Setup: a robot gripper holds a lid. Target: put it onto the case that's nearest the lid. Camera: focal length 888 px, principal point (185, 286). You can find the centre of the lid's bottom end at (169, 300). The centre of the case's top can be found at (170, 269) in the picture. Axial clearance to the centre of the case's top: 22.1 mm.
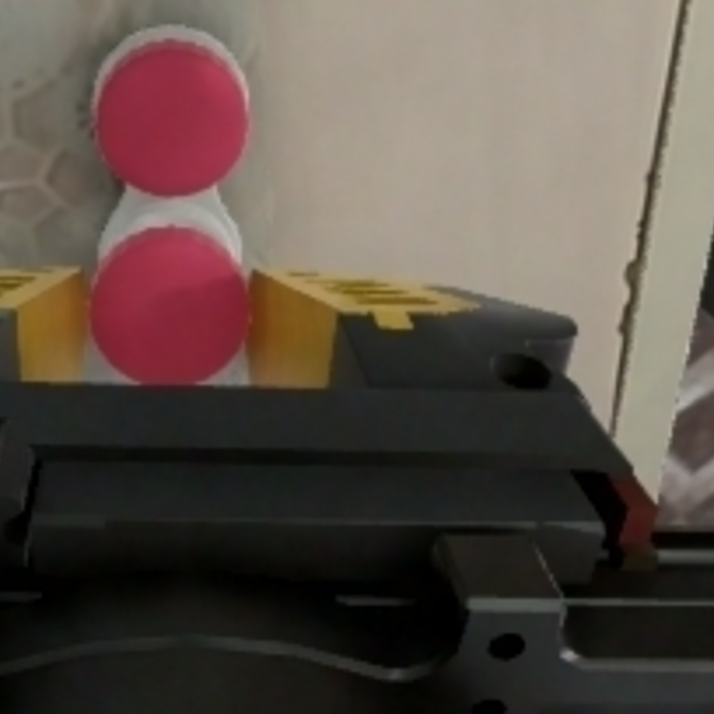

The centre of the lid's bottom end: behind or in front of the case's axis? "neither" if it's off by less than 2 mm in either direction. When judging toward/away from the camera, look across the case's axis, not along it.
In front
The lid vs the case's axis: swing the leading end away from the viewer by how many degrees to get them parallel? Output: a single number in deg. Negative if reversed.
-8
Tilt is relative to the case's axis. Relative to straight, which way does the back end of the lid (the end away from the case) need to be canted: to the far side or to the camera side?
Far side
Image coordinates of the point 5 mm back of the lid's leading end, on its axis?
(169, 311)
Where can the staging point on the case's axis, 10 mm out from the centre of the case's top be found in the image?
(170, 292)
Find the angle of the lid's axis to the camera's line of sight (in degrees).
21°
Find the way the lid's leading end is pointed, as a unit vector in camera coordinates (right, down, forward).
[-0.03, -0.35, 0.94]
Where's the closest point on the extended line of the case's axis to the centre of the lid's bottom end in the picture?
(171, 324)
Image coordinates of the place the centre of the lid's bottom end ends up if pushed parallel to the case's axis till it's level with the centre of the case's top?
(168, 247)
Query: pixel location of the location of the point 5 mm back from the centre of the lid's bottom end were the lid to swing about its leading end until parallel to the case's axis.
(169, 314)
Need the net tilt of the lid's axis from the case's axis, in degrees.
8°
